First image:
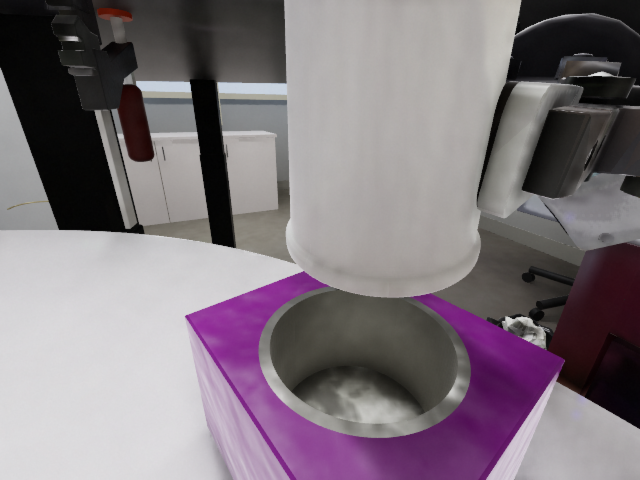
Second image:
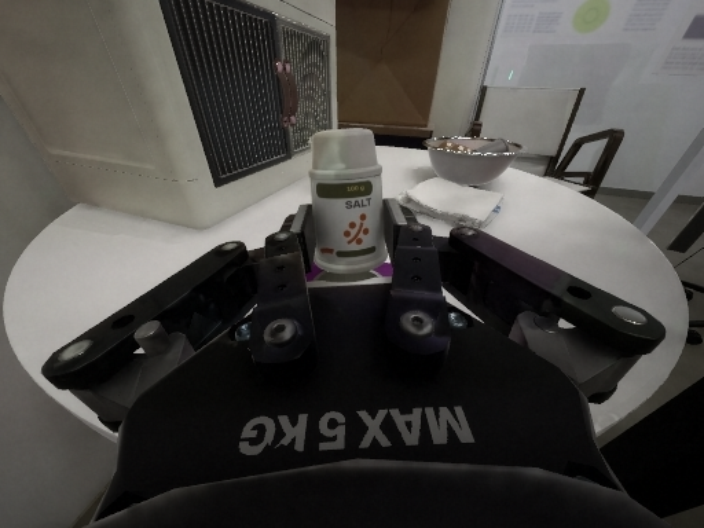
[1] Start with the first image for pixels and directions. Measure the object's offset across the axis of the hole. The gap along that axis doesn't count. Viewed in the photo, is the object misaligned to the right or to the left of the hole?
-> Right
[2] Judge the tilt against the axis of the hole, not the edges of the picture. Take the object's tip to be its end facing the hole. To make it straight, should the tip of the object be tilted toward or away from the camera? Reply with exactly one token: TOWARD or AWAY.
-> TOWARD
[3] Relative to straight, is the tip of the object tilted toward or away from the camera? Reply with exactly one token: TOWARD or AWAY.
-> AWAY
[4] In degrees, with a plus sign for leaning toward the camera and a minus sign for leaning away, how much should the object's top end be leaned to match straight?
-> -9.6°
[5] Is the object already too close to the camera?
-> No
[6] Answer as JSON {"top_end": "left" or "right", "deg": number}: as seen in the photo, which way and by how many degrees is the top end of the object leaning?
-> {"top_end": "left", "deg": 1.6}
